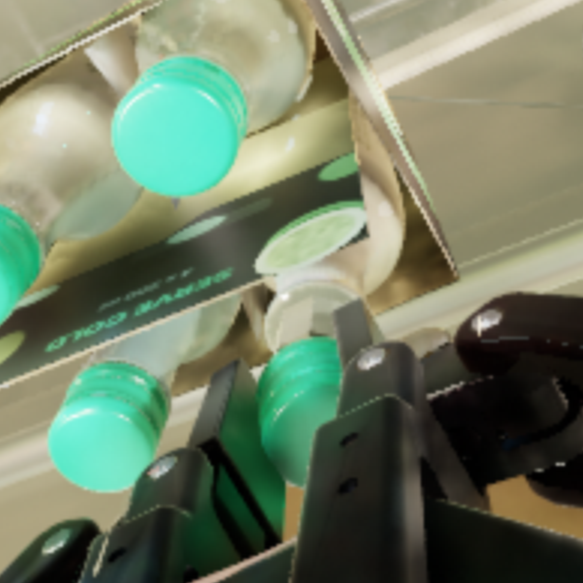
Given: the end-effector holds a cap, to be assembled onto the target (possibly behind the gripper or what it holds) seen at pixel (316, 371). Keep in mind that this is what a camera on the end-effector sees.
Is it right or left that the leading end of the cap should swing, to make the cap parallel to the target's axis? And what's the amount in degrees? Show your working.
Leading end at (315, 388)
10 mm back along its center line: (321, 418)
If it were straight, that would be at (314, 421)
The difference has a component of 7.6 px right
At about 5.0 px/mm, that's 7.6 / 5.0 = 1.5 mm
Its back end leans asin(1.5 / 10) = 9° that way, so its leading end points left
Answer: right, 9°

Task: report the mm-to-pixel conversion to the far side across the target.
3.8

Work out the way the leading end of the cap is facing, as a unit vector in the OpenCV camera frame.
[-0.09, -0.28, 0.96]

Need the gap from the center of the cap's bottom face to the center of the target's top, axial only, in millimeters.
5.1 mm

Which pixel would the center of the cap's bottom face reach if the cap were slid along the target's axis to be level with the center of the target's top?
(316, 372)
